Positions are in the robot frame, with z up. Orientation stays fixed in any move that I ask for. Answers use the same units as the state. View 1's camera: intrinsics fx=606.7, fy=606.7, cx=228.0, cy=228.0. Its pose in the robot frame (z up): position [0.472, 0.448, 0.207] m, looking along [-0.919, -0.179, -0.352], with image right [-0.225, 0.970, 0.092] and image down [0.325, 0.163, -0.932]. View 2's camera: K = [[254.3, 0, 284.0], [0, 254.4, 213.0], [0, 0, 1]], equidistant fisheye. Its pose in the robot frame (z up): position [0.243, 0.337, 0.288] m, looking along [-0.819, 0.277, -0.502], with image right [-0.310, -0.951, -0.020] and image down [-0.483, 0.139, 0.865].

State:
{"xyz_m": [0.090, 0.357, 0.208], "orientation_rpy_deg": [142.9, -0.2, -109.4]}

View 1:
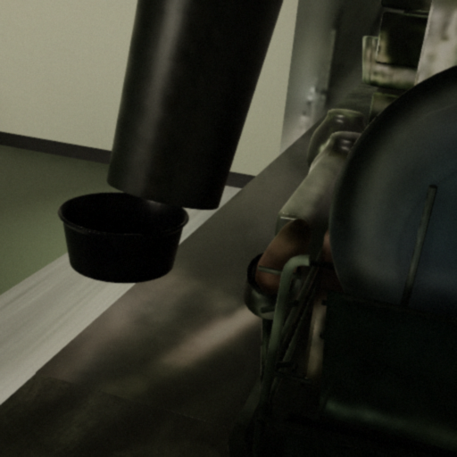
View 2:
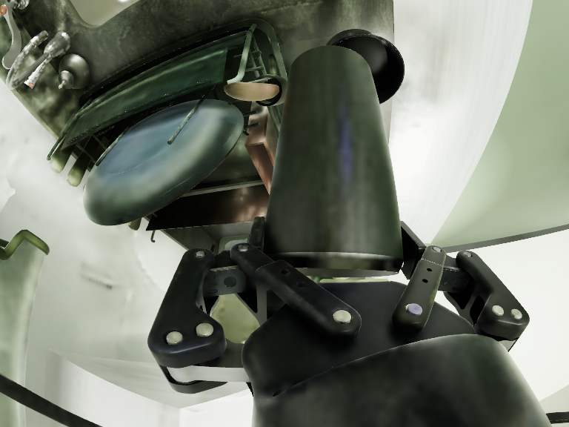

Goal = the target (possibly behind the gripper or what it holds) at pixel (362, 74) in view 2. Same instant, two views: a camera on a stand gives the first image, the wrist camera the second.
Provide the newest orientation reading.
[142.9, -0.2, -109.4]
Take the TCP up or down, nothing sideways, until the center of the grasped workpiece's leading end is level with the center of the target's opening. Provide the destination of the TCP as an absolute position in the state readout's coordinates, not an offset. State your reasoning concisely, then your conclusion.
Now at [0.090, 0.357, 0.208]
Move by [0.000, 0.000, -0.022]
x: 0.090 + 0.000 = 0.090
y: 0.357 + 0.000 = 0.357
z: 0.208 - 0.022 = 0.186
So: [0.090, 0.357, 0.186]
